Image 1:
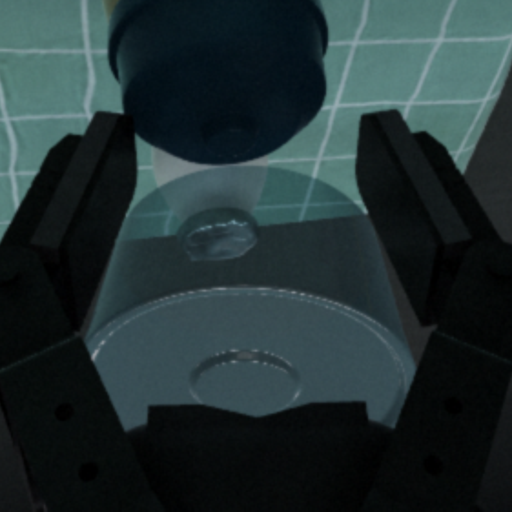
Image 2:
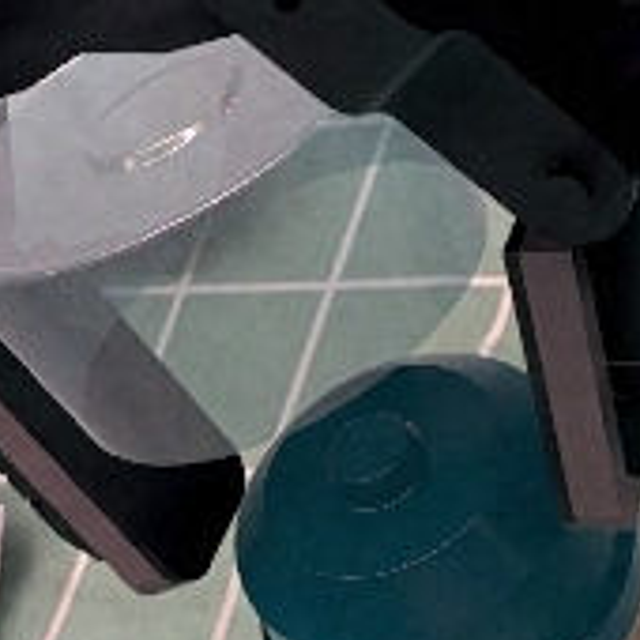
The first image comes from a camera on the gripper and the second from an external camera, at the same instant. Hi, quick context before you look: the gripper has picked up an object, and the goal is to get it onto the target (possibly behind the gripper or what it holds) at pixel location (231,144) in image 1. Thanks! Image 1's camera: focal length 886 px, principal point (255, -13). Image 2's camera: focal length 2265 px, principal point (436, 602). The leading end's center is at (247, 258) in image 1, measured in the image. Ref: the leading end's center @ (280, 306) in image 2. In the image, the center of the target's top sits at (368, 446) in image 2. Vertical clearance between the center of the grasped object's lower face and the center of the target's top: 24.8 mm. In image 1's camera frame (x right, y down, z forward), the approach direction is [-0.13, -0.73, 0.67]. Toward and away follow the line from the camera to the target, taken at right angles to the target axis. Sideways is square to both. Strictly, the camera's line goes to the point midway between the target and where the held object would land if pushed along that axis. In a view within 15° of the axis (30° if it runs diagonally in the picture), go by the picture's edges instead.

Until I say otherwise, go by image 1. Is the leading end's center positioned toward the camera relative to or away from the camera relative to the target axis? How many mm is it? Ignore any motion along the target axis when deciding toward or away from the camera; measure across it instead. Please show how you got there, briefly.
Image 1: leading end at (247, 258), target at (231, 144)
Image 2: leading end at (280, 306), target at (368, 446)
Let g be the gap along the axis, d the offset away from image 1's camera, and s the offset to the right in image 1
s ≈ 0.0 mm
In image 1 it looks 20.7 mm out along the axis: 0.84 g + 0.54 d = 20.7
In image 2 it looks 17.1 mm out along the axis: 0.68 g - 0.62 d - 0.38 s = 17.1
Solving: g = 24.9 mm, d = -0.3 mm
=> toward, 0.3 mm

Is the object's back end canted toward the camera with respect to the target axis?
yes

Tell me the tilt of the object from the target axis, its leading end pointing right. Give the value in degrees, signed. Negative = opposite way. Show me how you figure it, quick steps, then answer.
Leading end at (247, 258)
20 mm back along its center line: (245, 358)
If it were straight, that would be at (262, 370)
The difference has a component of 14.6 px left
At about 6.07 px/mm, that's 14.6 / 6.07 = 2.4 mm
Its back end leans asin(2.4 / 20) = 7° that way, so its leading end points right
=> 7
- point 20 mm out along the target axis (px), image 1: (244, 235)
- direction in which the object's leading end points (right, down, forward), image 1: [0.00, -0.56, 0.83]
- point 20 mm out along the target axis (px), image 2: (298, 337)
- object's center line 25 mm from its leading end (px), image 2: (161, 110)
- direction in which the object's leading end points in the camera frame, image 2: [0.43, 0.69, 0.59]
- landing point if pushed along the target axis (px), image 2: (368, 444)
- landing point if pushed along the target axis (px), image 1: (231, 143)
